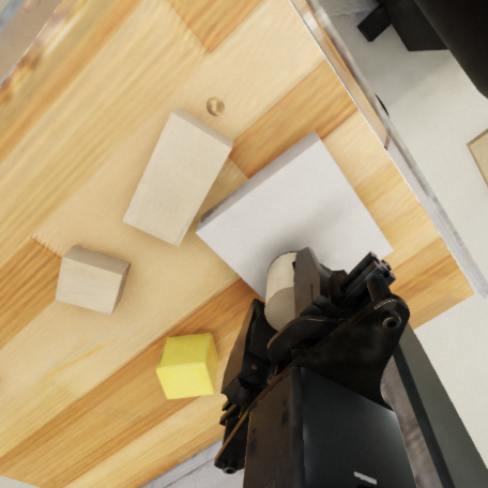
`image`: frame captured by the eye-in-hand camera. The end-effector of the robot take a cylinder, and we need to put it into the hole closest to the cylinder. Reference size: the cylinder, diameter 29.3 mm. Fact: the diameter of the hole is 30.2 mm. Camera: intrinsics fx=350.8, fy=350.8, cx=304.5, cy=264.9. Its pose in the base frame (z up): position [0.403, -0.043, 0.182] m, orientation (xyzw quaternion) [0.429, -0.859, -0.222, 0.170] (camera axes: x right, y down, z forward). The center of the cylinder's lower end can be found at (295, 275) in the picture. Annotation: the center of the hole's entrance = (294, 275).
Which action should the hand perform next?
Tilt the cylinder's back end 3° right, pivoting on its leading end. Shift the cylinder 3.1 mm to the far side. Then push it straight in.
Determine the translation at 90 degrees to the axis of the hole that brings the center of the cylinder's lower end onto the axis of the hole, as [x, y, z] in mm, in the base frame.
[-2.6, 1.8, 0.0]
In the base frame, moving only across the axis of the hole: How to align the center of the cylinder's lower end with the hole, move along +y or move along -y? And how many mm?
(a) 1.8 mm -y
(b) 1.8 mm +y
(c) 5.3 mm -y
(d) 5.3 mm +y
b
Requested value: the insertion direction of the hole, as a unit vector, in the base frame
[0.00, 0.00, -1.00]
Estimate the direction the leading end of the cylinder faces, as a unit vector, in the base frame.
[-0.04, -0.05, -1.00]
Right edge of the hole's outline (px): (322, 271)
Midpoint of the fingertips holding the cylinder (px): (293, 288)
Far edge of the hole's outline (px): (298, 296)
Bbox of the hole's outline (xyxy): [267, 251, 321, 297]
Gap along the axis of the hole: 5.6 mm
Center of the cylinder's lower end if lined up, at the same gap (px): (295, 280)
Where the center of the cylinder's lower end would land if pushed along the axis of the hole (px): (294, 270)
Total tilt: 4°
